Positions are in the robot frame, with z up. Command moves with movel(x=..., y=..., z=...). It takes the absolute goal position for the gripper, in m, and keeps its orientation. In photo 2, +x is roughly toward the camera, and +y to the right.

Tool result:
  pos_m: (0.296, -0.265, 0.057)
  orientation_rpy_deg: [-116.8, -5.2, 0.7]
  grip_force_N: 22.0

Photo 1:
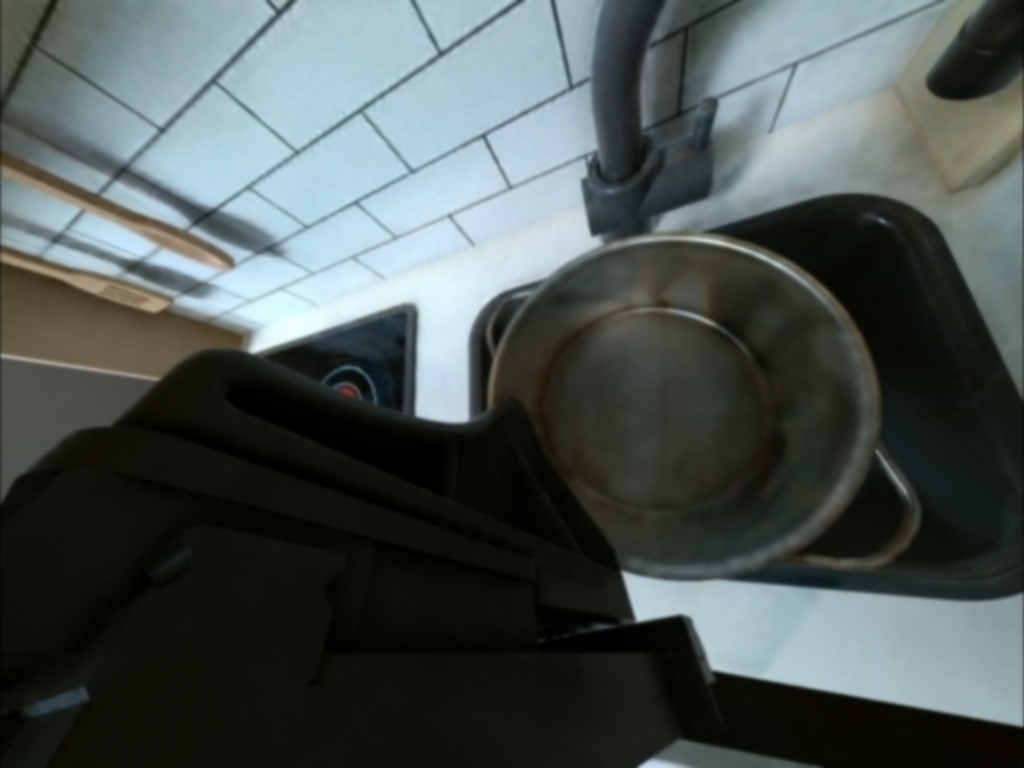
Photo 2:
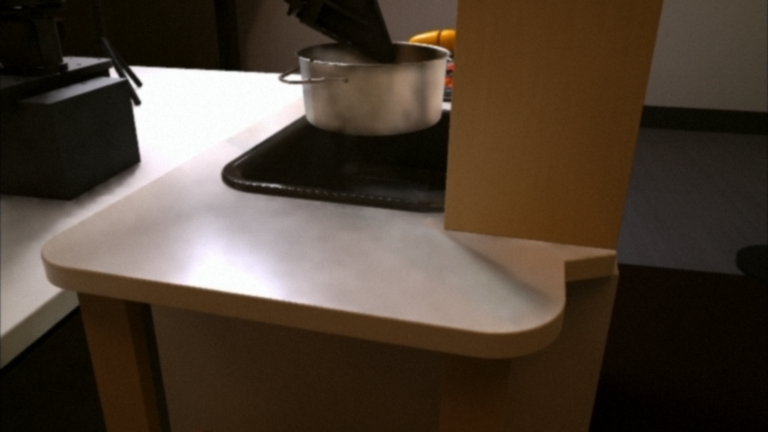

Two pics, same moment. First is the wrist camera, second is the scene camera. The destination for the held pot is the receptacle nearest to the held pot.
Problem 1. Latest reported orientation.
[-116.8, -5.2, 0.7]
